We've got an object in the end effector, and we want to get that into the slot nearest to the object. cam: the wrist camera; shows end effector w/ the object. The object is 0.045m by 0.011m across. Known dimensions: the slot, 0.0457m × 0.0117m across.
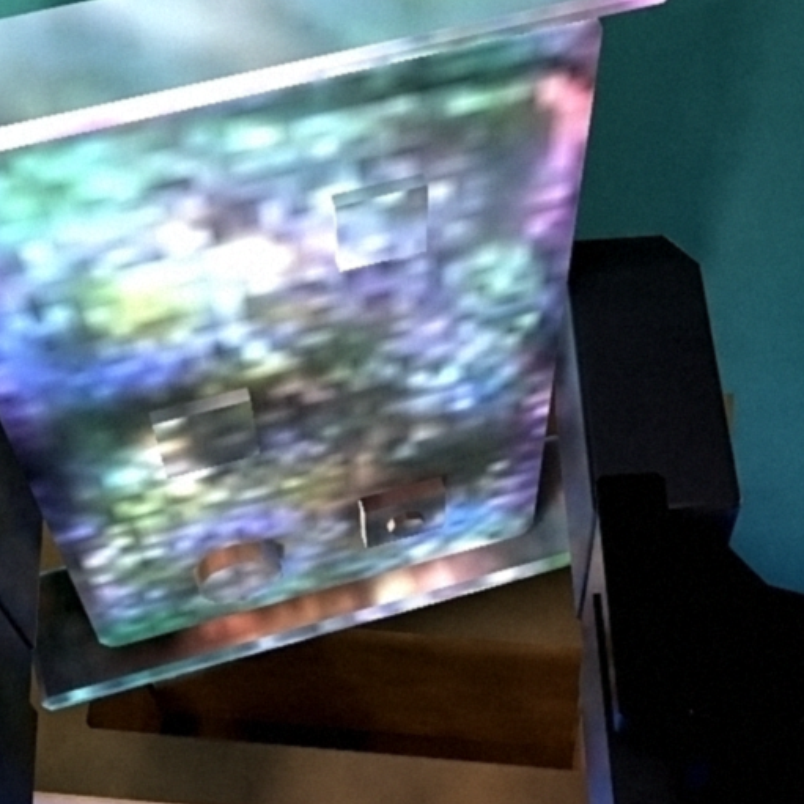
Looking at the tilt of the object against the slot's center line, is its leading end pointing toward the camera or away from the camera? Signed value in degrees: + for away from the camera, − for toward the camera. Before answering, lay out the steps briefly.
Leading end at [315, 571]
50 mm back along its center line: [265, 191]
If it were straight, that would be at [240, 214]
The difference has a component of 18.1 px away from the camera
At about 15.64 px/mm, that's 18.1 / 15.64 = 1.2 mm
Its back end leans asin(1.2 / 50) = 1° that way, so its leading end points toward the camera
Answer: -1
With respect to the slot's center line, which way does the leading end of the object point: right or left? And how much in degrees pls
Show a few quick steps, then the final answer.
Leading end at [315, 571]
50 mm back along its center line: [265, 191]
If it were straight, that would be at [240, 214]
The difference has a component of 28.7 px right
At about 18.96 px/mm, that's 28.7 / 18.96 = 1.5 mm
Its back end leans asin(1.5 / 50) = 2° that way, so its leading end points left
Answer: Left, 2°
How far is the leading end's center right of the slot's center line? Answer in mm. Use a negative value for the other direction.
-0.3
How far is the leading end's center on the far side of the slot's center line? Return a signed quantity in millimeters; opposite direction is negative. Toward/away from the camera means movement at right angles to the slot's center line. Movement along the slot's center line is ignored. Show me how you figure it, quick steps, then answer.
Leading end at [315, 571], slot at [342, 687]
Gap along the axis ≈ 24.6 mm
Pushed straight in, it lands at [336, 672]
Its miss has a component of 16.7 px away from the camera
Scale that way ≈ 10.34 px/mm
Offset = 16.7 / 10.34 = 1.6 mm
Answer: +1.6
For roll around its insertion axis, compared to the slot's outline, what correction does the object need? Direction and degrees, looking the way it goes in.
Clockwise 23°
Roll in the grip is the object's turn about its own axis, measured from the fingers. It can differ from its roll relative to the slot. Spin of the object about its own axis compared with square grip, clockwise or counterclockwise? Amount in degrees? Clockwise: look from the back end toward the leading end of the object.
Counterclockwise, 14°
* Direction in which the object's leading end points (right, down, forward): [-0.03, 0.47, 0.88]
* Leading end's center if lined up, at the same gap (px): [322, 589]
